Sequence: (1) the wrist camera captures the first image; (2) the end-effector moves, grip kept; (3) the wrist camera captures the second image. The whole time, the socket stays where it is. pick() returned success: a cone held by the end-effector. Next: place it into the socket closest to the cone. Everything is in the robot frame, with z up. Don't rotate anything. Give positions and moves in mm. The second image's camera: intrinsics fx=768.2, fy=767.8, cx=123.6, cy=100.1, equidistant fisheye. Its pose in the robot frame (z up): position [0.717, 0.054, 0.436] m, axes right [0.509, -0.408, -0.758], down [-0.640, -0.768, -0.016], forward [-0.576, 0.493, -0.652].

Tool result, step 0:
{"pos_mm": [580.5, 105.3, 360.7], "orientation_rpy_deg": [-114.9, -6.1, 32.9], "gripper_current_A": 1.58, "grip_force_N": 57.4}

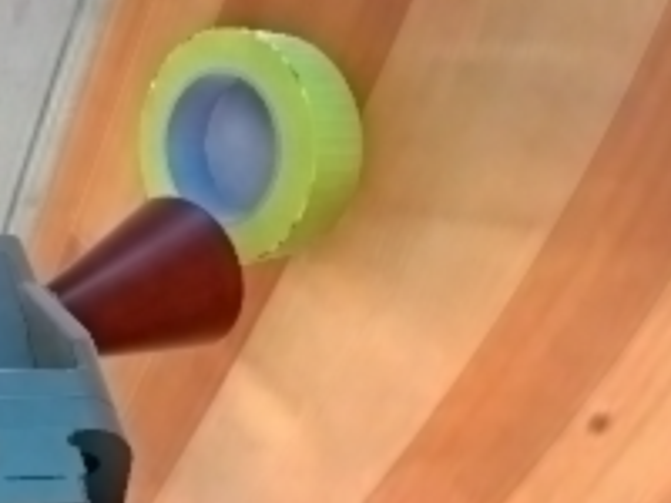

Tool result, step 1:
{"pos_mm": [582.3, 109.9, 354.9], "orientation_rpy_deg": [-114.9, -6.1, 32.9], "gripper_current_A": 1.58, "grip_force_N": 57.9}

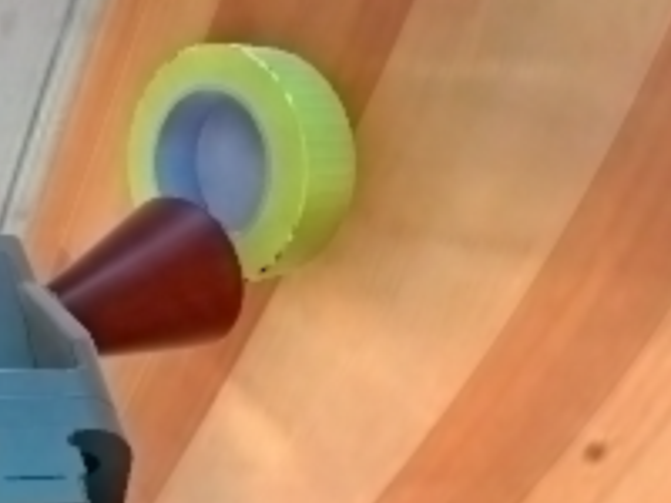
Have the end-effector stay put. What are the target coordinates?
[582.3, 109.9, 354.9]
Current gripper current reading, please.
1.58 A
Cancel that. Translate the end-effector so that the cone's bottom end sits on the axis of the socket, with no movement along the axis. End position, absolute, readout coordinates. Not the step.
[592.2, 134.1, 354.9]
